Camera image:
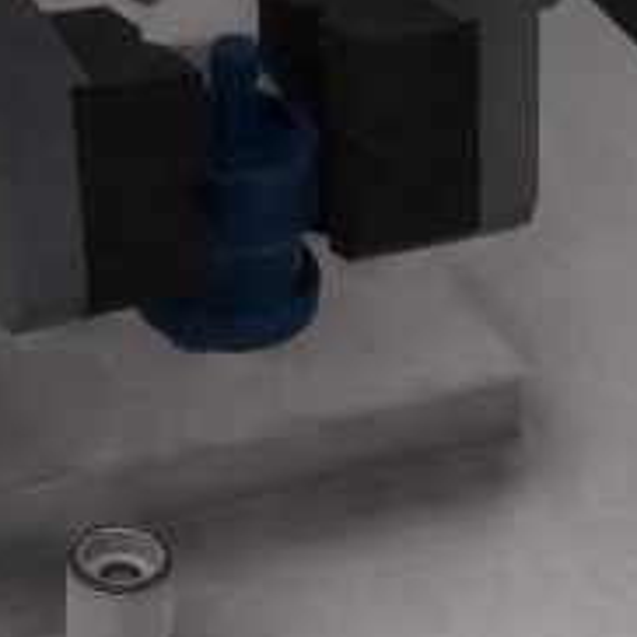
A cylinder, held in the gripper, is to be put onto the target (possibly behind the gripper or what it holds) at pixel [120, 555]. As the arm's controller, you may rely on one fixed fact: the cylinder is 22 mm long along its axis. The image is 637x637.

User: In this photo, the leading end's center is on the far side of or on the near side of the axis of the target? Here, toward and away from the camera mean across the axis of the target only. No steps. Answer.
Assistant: far side
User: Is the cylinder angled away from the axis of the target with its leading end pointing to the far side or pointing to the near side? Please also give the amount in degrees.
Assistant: 0.0°
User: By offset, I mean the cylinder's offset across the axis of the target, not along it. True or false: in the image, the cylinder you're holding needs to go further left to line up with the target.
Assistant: True
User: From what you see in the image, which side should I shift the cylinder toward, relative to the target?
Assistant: The left
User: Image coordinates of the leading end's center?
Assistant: [225, 300]
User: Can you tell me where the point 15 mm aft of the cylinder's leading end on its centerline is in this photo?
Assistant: [233, 131]
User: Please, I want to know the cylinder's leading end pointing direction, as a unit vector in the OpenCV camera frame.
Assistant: [-0.13, 0.73, 0.67]
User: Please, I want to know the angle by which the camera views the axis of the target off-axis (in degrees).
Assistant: 49.1°
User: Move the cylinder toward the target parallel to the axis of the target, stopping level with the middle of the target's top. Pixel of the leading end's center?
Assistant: [215, 508]
